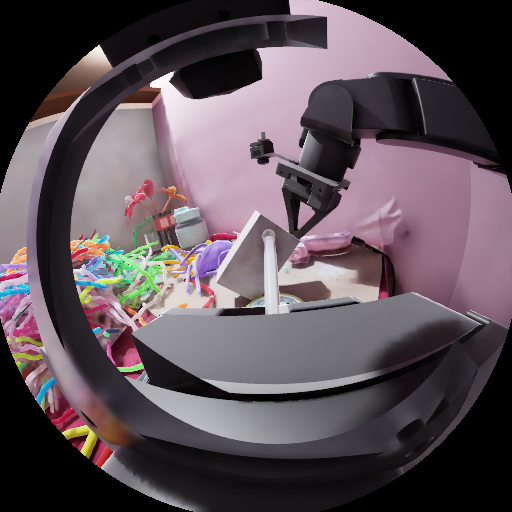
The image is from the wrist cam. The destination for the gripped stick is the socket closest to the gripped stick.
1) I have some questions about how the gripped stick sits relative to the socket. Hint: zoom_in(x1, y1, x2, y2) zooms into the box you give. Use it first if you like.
zoom_in(210, 180, 310, 280)
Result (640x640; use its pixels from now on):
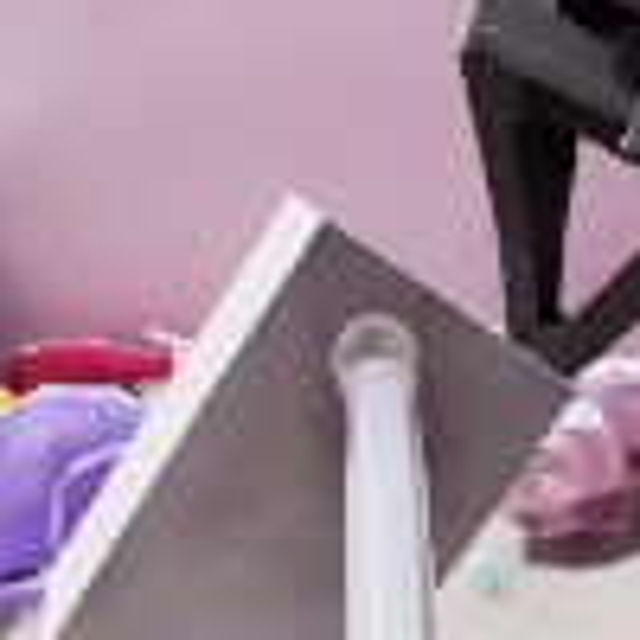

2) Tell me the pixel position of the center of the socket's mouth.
(374, 354)

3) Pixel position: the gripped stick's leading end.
(380, 385)

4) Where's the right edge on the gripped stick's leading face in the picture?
(415, 388)

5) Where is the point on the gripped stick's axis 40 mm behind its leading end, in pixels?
(391, 611)

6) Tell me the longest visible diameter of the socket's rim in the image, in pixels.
83 px

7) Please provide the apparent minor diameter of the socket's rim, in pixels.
78 px

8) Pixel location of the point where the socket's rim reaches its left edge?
(333, 355)

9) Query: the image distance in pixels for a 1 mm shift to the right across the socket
6.9

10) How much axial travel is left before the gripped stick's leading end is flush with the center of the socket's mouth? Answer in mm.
Can't tell exactly at this size: roughly 0 to 9 mm. A closer look would settle it.

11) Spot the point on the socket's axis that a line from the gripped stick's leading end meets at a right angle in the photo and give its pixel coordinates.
(378, 359)

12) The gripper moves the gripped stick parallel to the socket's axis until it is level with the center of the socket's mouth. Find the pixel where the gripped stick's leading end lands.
(375, 380)

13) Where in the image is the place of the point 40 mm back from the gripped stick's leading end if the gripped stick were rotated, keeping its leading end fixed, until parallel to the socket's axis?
(460, 482)

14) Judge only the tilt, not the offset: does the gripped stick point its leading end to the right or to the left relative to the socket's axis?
Right

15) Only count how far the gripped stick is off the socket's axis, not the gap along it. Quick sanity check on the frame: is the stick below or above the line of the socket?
Below

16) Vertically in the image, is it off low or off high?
Low

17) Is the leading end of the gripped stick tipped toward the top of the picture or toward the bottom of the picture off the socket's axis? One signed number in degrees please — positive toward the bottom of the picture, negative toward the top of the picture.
-25.1

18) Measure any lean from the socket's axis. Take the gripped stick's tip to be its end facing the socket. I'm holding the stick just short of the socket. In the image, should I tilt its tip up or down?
Down
